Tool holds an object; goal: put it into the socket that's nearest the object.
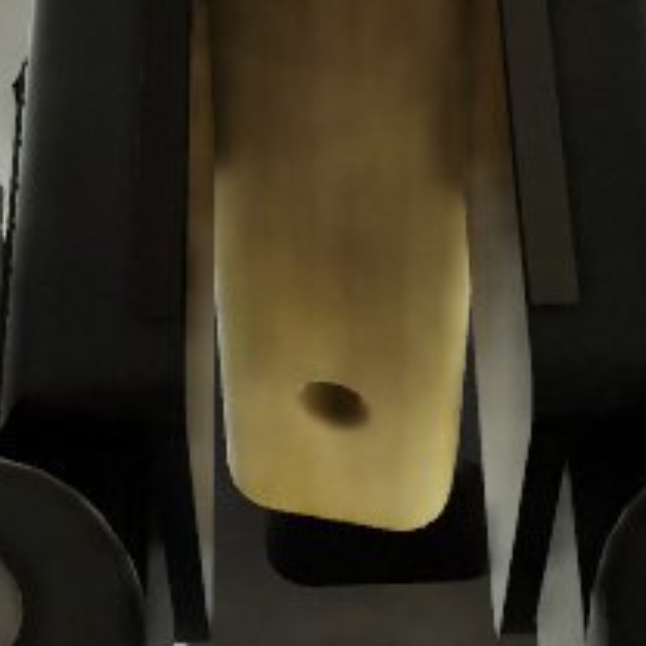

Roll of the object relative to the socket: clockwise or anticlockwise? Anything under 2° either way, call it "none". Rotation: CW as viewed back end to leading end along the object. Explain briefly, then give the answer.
Across its leading end, its midline runs from (243, 463) to (443, 498)
Matched to the socket, that would run from (241, 484) to (444, 476)
So it's rolled about 14° clockwise
Final answer: Clockwise
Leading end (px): (342, 480)
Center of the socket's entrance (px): (382, 520)
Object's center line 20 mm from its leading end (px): (343, 267)
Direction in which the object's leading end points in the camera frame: [0.04, 0.71, 0.70]
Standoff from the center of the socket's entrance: 4.7 mm
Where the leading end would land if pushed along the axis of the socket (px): (342, 523)
